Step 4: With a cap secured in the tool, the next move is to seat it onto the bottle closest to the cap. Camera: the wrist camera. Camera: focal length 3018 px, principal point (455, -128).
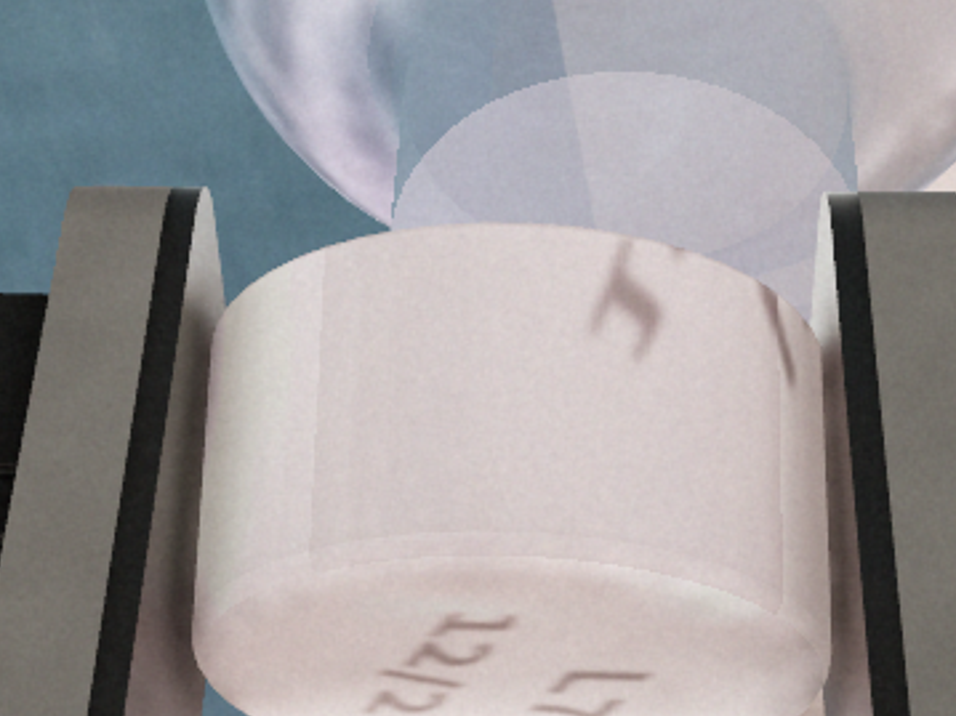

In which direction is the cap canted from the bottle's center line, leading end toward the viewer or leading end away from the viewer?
toward
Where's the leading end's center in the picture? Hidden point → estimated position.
(516, 363)
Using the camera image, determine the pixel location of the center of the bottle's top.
(624, 258)
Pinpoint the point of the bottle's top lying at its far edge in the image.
(617, 432)
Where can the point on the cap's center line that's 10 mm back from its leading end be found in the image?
(511, 543)
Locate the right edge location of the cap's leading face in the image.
(822, 371)
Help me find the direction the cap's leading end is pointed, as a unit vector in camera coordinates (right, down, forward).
[0.04, -0.82, 0.57]
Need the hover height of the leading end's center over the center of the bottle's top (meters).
0.0081
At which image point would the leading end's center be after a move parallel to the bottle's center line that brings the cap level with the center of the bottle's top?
(522, 260)
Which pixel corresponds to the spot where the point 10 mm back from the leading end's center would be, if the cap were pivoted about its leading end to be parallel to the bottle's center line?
(509, 501)
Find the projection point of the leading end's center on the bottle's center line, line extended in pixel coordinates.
(623, 360)
